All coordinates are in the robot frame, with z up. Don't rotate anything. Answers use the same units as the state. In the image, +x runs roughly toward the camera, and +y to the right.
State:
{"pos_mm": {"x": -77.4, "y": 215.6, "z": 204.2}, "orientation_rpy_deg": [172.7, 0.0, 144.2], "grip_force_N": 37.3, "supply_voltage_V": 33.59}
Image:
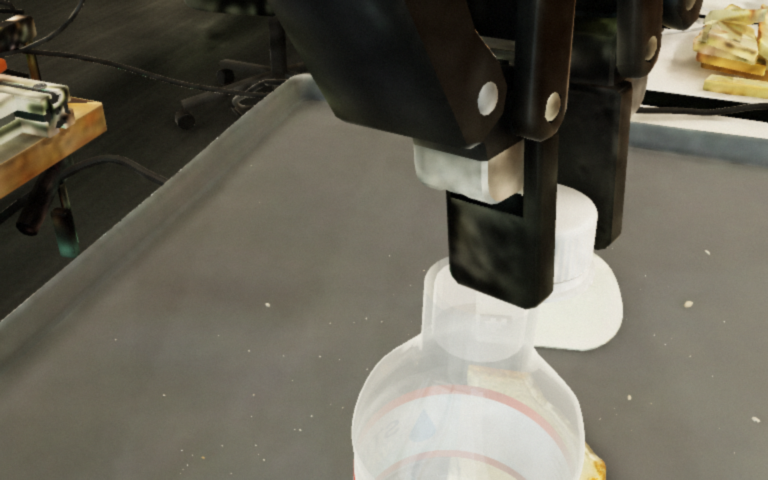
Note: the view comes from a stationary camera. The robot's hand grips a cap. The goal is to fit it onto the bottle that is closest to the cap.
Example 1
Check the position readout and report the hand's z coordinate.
204.2
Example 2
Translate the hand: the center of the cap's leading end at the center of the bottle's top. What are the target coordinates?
{"x": -76.4, "y": 205.0, "z": 199.5}
